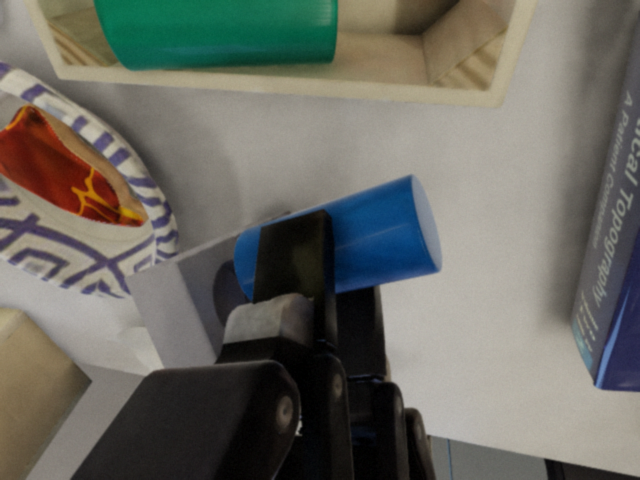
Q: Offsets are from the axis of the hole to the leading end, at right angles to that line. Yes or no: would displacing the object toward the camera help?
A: No
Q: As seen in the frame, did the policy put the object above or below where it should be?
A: Above
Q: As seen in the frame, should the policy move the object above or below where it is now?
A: Below
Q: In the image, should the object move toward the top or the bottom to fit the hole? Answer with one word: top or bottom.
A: bottom
